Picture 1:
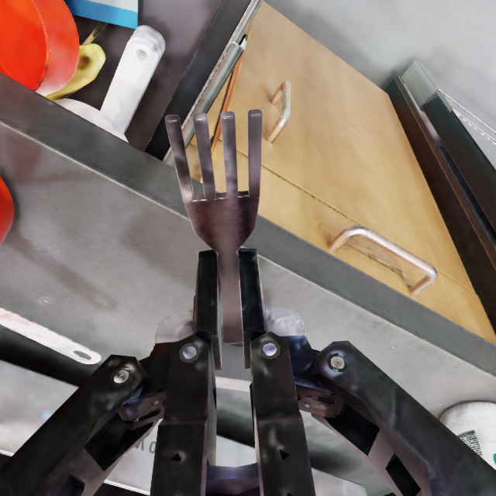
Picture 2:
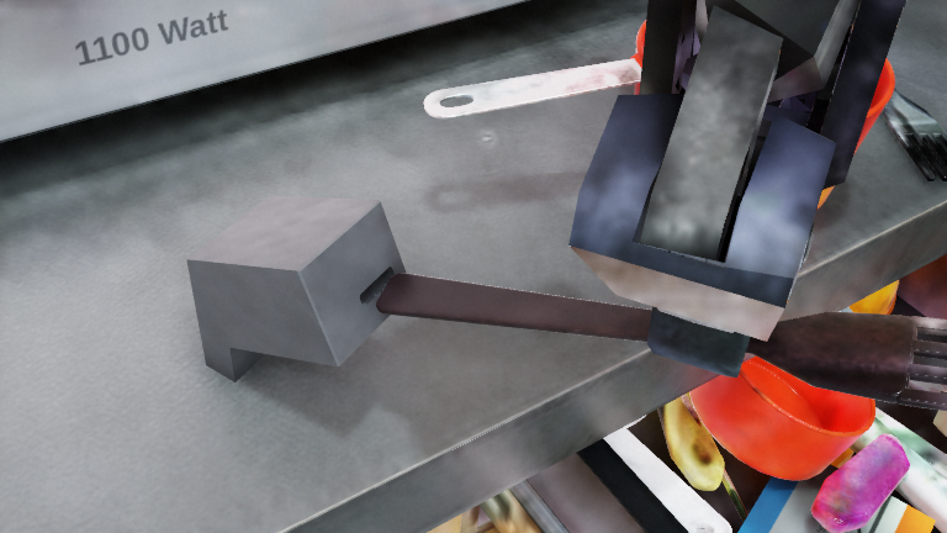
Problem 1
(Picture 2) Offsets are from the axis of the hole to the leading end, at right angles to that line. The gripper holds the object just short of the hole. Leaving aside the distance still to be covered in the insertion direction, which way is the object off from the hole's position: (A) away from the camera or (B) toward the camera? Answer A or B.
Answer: B
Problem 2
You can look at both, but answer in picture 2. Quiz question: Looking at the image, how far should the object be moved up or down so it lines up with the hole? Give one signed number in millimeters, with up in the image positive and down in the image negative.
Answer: +1.3 mm
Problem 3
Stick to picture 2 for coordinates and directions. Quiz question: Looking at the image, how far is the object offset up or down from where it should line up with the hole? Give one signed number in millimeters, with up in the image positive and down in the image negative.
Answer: -1.3 mm
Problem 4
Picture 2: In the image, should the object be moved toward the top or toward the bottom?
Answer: Top
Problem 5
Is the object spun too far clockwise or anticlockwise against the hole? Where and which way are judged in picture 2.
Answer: anticlockwise
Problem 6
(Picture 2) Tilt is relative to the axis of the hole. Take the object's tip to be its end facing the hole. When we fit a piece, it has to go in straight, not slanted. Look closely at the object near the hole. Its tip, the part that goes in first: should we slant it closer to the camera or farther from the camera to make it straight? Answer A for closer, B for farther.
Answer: B
